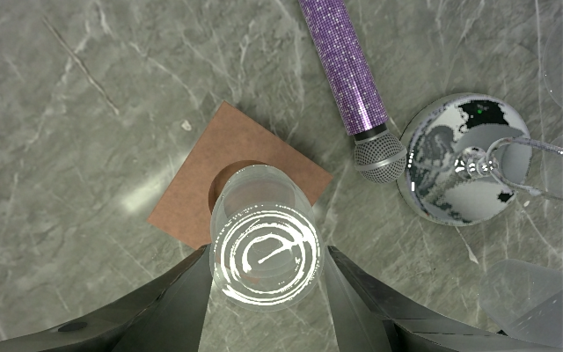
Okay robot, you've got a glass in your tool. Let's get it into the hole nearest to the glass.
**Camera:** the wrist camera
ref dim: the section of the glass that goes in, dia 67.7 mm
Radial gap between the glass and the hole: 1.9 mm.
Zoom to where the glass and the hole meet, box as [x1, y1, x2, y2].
[180, 140, 350, 310]
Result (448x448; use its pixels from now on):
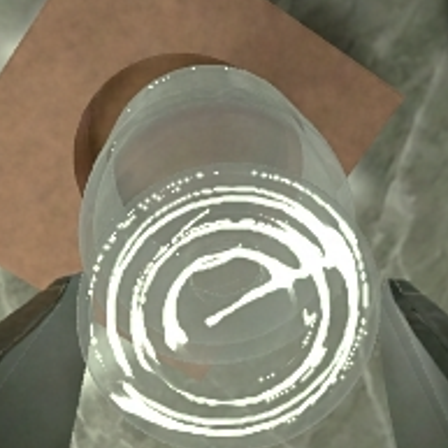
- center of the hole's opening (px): [182, 159]
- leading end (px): [209, 165]
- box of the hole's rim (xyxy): [73, 53, 288, 260]
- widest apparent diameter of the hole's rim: 215 px
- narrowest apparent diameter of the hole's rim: 206 px
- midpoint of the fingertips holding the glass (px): [232, 262]
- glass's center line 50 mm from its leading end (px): [216, 209]
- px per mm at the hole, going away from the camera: 2.9
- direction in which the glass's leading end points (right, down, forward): [-0.11, -0.14, 0.98]
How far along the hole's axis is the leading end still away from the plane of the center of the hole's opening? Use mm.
Can't tell exactly from this far: probably 0 to 9 mm. A closer look would settle it.
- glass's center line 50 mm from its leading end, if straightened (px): [209, 216]
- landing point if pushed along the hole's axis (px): [209, 164]
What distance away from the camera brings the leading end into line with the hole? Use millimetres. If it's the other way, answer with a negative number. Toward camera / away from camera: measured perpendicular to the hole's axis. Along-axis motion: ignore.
-1.0
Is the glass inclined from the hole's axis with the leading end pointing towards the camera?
no
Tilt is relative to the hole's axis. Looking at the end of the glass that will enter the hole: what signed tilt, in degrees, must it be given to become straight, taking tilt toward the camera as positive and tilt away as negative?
2°
